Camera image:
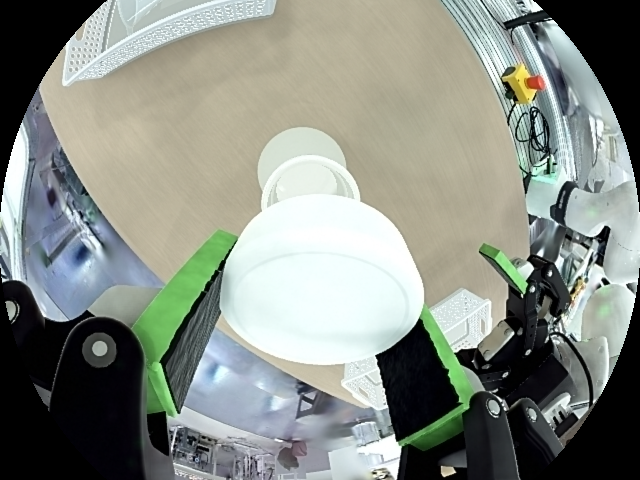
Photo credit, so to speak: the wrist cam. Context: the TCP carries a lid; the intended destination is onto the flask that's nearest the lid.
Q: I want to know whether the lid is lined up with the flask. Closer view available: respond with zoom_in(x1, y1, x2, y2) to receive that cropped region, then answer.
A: zoom_in(180, 120, 460, 400)
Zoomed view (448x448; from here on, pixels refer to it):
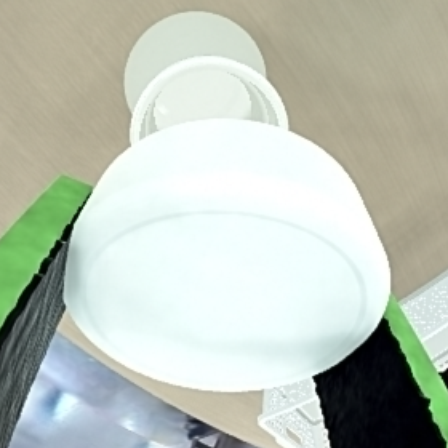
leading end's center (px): (226, 248)
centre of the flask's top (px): (210, 140)
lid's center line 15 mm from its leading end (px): (222, 309)
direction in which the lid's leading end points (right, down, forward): [0.04, -0.55, 0.83]
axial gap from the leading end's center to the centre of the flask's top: 39.5 mm
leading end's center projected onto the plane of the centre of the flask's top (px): (211, 174)
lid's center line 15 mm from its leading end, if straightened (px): (236, 298)
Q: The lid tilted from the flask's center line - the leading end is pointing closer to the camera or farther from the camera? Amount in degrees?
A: closer, 8 deg
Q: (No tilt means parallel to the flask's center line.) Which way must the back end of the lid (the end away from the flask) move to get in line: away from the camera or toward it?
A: Toward it
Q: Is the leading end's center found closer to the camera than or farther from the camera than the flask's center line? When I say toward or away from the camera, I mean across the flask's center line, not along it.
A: farther
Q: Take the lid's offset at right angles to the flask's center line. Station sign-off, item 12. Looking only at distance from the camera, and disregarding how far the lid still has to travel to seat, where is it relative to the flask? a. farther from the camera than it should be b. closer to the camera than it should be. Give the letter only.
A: a
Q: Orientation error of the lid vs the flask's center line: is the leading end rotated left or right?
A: right
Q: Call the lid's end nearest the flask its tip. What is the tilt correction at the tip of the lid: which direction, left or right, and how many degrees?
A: Left, 10°
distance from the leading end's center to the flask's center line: 10.4 mm
